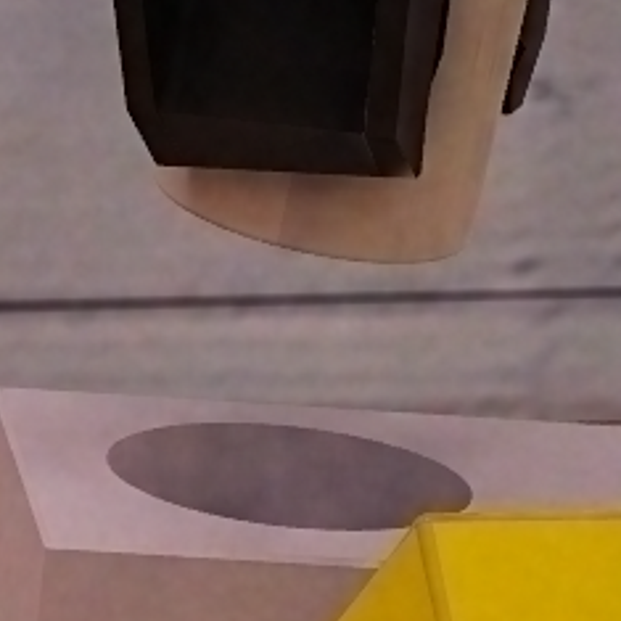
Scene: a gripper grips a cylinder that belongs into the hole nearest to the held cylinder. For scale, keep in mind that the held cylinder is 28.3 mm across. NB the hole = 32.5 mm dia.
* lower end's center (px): (310, 208)
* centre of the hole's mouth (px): (289, 475)
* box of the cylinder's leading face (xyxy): [152, 153, 468, 266]
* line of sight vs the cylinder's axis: 74 degrees
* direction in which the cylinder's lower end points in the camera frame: [-0.18, 0.92, 0.35]
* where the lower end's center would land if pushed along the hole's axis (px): (281, 471)

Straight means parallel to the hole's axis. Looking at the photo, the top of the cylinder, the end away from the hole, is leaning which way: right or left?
right

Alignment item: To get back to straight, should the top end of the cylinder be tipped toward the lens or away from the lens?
The top end should be tipped 3° away from the lens.

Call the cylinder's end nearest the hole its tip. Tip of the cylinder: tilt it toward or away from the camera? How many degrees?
Toward, 3°
